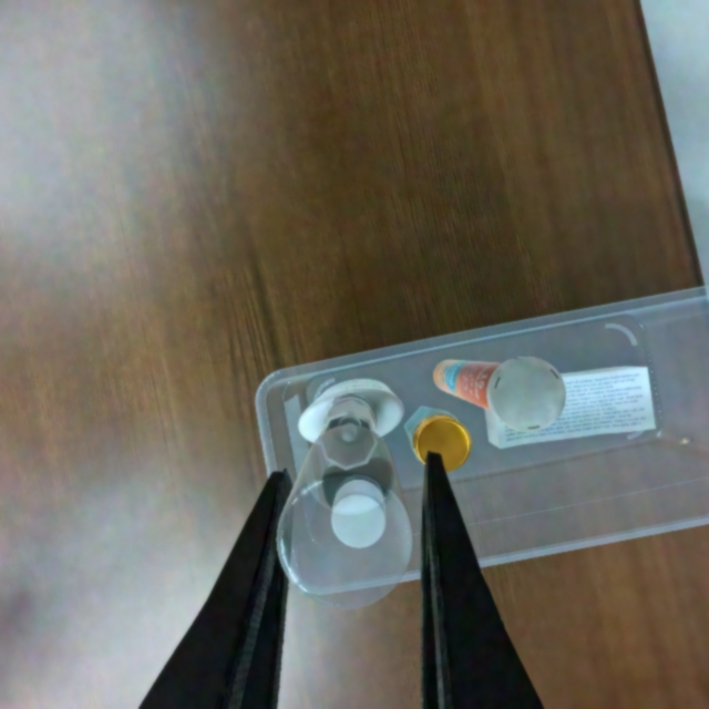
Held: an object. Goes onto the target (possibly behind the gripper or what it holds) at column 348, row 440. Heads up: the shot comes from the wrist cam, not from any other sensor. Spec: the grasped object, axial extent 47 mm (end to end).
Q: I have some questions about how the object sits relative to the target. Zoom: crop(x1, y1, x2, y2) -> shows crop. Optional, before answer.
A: crop(270, 370, 500, 600)
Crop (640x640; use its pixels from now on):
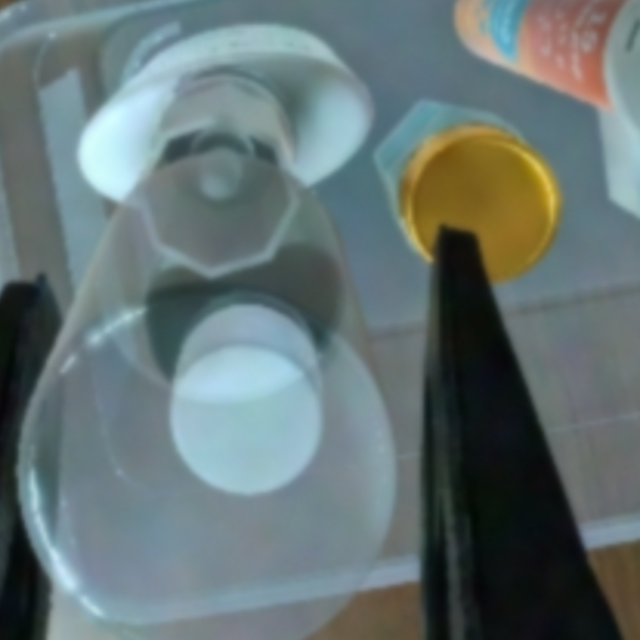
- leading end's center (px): (221, 277)
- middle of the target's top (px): (216, 195)
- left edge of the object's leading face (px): (96, 276)
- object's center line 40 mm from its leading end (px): (209, 438)
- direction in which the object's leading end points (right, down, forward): [0.01, 0.00, 1.00]
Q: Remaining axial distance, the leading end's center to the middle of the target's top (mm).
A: Hard to tell when looking along the axis: about 19 to 35 mm. A look from the side would settle it.
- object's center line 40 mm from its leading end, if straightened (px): (207, 438)
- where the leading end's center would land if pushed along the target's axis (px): (227, 214)
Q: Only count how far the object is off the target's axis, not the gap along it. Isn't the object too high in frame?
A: No
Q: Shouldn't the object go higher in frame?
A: Yes
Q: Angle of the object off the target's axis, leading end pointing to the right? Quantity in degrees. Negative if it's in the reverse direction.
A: 0
